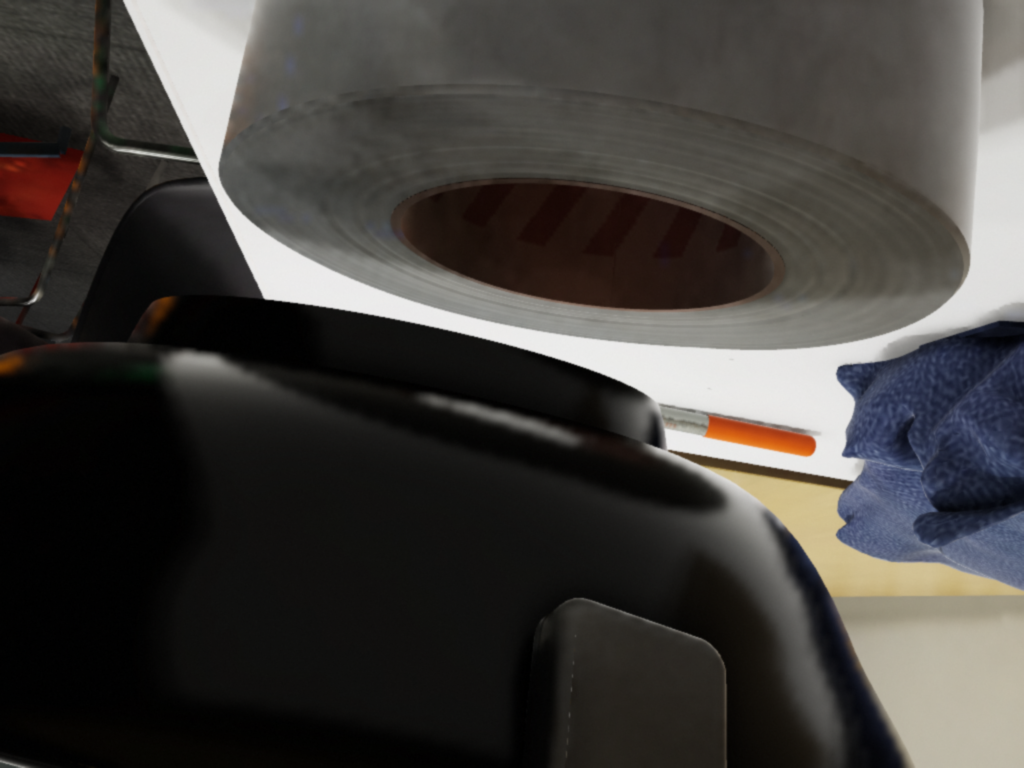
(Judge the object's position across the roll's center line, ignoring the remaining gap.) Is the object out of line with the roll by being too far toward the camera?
Yes

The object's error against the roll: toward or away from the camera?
Toward

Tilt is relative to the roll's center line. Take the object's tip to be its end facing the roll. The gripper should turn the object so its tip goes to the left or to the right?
So the tip goes to the left.

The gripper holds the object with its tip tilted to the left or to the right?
The tip is tilted to the right.

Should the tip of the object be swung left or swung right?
It should be swung left.

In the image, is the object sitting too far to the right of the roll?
No

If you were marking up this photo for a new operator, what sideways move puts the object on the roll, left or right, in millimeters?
Right, 30.2 mm

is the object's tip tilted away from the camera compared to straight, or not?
no
